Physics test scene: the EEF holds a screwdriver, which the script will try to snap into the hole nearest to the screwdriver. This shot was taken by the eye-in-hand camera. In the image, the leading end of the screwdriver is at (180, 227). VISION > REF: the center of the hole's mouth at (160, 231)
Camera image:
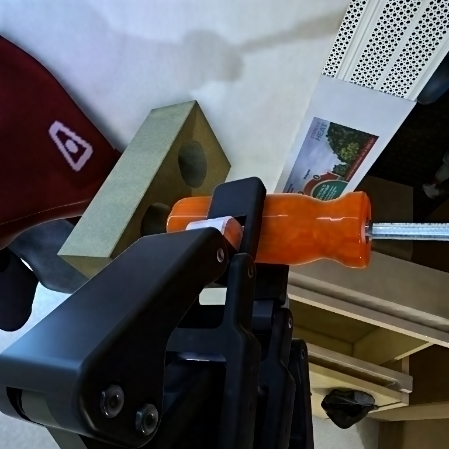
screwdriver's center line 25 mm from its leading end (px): (225, 228)
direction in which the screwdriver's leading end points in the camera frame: [-0.87, -0.01, 0.50]
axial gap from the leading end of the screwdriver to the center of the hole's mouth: 19.7 mm
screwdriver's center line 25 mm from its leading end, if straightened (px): (225, 227)
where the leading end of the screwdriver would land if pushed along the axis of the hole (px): (150, 227)
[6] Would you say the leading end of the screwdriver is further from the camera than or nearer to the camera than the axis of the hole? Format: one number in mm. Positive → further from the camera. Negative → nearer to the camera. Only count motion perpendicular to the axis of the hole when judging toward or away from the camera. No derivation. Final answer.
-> -8.1
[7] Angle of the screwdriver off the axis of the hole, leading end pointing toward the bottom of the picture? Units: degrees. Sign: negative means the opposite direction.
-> -1
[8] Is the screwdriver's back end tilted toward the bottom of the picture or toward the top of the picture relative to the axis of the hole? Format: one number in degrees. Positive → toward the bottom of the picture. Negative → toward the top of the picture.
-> 1
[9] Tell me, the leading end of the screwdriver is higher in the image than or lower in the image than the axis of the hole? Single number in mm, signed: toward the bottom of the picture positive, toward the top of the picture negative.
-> -1.8
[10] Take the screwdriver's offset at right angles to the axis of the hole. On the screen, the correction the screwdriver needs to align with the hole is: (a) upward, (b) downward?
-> (b) downward
